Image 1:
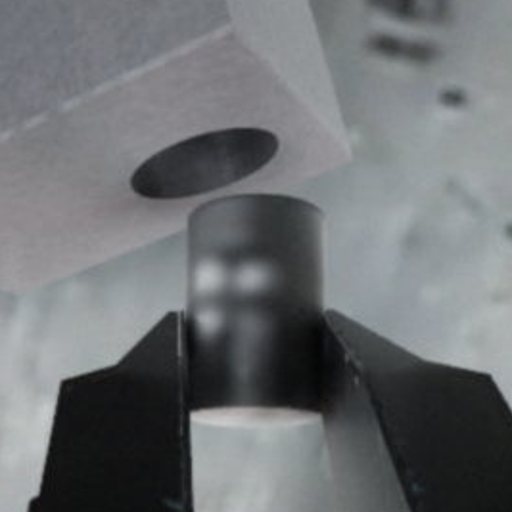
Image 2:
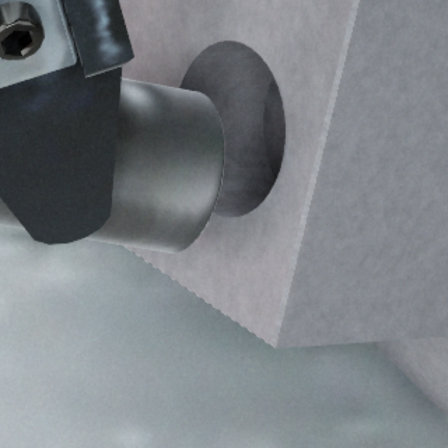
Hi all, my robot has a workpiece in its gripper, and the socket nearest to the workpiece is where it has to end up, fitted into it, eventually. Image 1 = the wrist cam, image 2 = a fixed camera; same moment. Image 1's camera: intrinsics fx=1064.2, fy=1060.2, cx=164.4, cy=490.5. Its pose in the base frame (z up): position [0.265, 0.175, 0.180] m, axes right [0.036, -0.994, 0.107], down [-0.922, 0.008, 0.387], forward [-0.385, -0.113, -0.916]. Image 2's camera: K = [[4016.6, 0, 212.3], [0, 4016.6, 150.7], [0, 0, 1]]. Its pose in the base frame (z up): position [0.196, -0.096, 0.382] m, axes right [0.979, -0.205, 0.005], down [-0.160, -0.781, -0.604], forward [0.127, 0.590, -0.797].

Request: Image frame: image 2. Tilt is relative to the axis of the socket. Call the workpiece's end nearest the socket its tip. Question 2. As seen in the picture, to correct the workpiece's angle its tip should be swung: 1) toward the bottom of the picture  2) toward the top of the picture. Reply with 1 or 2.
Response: 2
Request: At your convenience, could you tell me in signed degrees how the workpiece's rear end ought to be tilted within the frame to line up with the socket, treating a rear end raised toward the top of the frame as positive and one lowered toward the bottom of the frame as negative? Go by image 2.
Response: -10°
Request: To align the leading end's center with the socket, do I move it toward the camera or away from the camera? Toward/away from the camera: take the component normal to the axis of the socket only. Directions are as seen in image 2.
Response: Away
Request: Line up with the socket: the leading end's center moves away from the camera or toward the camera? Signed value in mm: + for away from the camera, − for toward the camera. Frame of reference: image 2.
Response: 2.1
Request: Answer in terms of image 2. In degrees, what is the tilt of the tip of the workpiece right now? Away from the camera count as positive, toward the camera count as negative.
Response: -12°
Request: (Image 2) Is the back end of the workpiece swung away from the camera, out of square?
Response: Yes
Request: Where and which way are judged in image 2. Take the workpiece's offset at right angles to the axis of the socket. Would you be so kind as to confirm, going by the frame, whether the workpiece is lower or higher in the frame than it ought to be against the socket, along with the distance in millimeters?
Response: Lower, 4.5 mm
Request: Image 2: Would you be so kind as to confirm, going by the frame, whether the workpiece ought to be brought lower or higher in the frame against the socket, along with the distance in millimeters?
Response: Higher, 4.5 mm
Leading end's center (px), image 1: (256, 216)
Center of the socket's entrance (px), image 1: (204, 165)
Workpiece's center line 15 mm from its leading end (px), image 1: (254, 336)
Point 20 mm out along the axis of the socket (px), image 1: (246, 320)
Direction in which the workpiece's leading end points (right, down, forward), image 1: [0.02, -1.00, 0.07]
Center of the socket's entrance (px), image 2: (228, 129)
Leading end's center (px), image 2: (188, 173)
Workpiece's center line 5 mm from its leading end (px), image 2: (146, 165)
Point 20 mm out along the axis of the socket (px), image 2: (77, 132)
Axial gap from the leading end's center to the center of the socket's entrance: 7.2 mm
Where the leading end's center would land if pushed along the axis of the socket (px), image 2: (242, 171)
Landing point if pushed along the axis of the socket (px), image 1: (241, 161)
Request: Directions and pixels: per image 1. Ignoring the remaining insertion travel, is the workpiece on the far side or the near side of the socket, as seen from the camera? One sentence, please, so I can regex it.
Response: It is on the far side.
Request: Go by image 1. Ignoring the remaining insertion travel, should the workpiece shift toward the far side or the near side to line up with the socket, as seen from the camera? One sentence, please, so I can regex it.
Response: It should shift toward the near side.
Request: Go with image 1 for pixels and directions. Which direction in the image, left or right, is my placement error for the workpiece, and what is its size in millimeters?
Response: Right, 4.4 mm
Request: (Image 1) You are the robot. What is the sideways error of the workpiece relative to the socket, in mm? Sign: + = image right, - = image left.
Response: +4.4 mm
